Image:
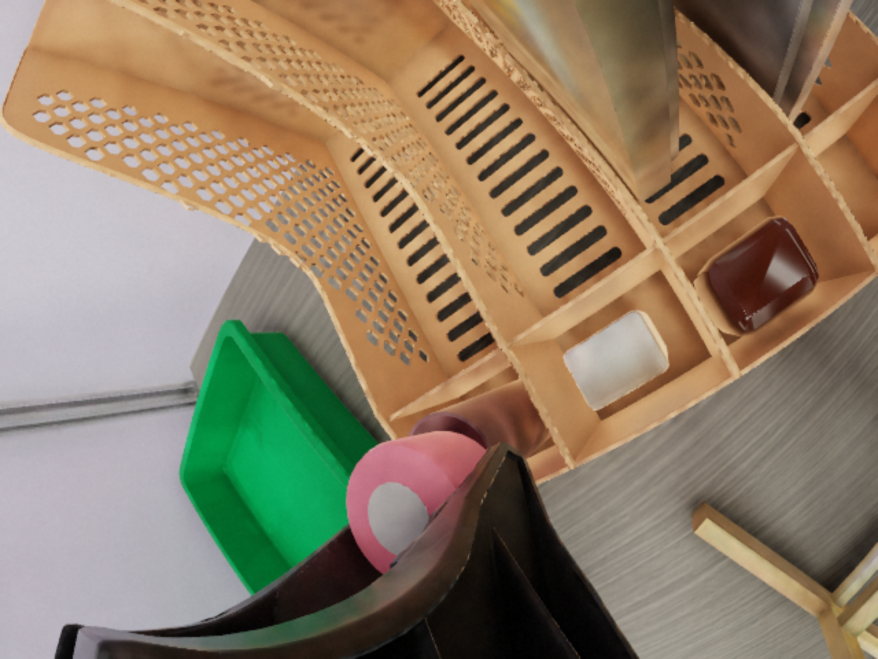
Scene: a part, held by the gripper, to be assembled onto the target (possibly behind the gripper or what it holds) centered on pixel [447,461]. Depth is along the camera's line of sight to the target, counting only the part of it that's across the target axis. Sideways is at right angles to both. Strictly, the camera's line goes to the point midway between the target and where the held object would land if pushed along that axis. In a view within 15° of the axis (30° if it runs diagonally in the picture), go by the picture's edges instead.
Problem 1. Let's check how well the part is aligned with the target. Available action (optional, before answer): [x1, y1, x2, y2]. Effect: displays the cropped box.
[290, 310, 630, 650]
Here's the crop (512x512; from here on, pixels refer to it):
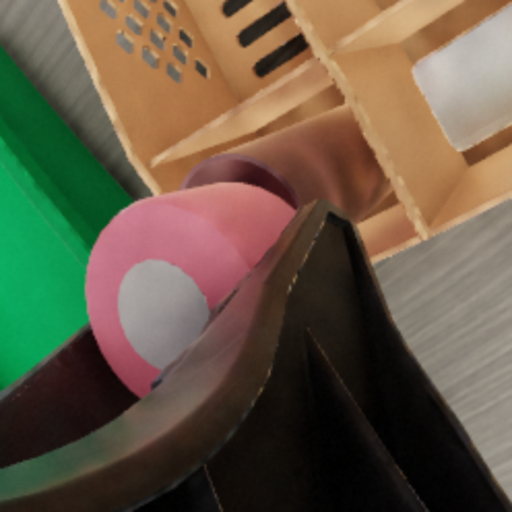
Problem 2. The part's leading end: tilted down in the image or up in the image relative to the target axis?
Down
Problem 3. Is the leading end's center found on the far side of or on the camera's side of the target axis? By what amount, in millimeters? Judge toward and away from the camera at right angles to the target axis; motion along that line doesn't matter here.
Camera's side, 14.3 mm
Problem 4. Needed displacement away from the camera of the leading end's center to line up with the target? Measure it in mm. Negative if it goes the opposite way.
14.3
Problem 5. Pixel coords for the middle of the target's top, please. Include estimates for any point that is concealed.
(237, 228)
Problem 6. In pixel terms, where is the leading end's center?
(236, 284)
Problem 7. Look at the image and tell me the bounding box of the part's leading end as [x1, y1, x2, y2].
[156, 182, 332, 379]
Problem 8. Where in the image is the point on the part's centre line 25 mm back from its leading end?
(162, 317)
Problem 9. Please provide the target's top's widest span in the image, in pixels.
152 px
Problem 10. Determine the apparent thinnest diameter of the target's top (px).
126 px
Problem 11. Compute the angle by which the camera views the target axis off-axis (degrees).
35°
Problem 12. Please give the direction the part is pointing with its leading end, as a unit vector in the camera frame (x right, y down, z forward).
[0.55, 0.08, 0.83]
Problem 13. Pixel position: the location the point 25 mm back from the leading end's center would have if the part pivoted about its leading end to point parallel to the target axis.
(168, 332)
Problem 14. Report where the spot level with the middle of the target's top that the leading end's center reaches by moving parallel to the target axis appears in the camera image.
(299, 237)
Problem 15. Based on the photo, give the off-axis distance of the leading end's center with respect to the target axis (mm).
18.1 mm
